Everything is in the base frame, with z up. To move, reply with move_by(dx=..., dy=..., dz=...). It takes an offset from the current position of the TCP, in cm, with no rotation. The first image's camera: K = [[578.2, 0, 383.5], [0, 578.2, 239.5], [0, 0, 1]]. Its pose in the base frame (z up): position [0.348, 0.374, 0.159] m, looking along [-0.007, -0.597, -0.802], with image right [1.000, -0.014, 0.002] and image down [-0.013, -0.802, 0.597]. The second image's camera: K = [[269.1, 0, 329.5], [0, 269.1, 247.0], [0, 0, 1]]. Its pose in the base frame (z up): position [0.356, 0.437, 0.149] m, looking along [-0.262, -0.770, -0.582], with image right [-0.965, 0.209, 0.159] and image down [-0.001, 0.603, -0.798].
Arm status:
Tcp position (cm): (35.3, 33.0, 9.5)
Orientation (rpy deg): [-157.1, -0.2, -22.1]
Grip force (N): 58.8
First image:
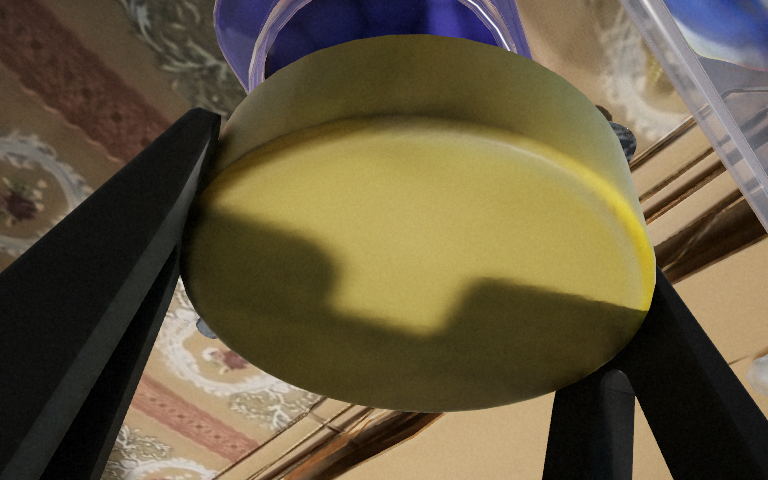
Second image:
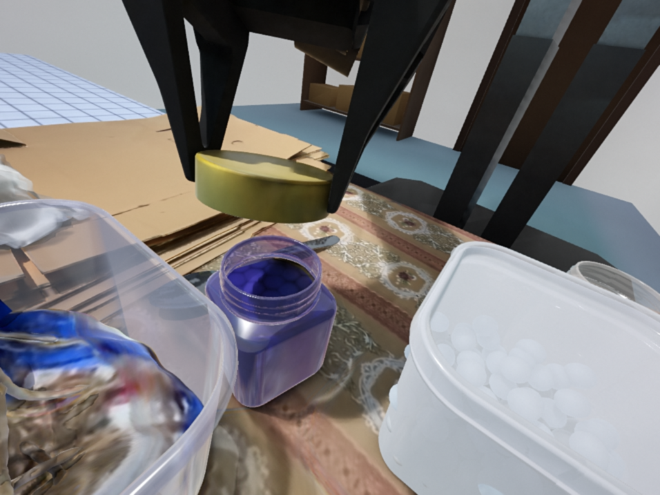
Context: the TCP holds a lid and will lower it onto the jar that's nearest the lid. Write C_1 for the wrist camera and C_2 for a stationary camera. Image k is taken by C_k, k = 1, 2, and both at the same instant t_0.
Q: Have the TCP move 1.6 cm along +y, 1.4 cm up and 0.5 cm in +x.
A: move_by(dx=0.5, dy=1.6, dz=1.4)
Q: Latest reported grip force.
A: 58.8 N
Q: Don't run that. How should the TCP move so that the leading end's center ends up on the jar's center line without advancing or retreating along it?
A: move_by(dx=-0.4, dy=0.0, dz=0.0)
